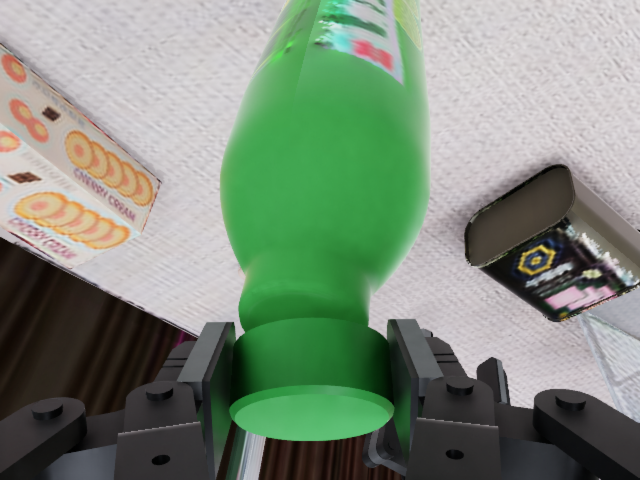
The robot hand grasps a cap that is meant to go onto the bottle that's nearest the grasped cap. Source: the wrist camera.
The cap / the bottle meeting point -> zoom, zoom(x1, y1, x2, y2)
zoom(190, 220, 450, 480)
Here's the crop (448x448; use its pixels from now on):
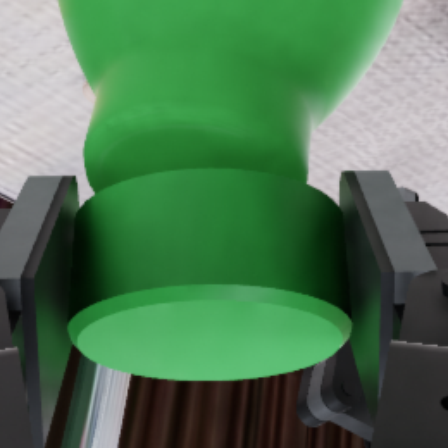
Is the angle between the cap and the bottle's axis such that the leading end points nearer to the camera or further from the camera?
nearer
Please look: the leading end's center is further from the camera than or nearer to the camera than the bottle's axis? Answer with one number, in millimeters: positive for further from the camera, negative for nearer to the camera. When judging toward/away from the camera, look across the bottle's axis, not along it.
+4
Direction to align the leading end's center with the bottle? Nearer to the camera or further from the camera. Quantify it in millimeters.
4 mm nearer
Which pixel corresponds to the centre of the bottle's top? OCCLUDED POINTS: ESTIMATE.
(192, 183)
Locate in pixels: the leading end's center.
(209, 227)
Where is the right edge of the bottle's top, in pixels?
(303, 201)
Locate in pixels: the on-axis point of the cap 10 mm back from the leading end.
(209, 292)
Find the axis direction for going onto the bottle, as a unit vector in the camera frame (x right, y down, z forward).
[0.12, -0.74, 0.66]
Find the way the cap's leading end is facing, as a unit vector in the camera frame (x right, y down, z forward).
[-0.01, -0.84, 0.55]
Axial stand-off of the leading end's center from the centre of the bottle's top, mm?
4 mm
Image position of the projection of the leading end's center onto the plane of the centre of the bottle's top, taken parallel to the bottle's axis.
(213, 202)
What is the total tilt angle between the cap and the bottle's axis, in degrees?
11.7
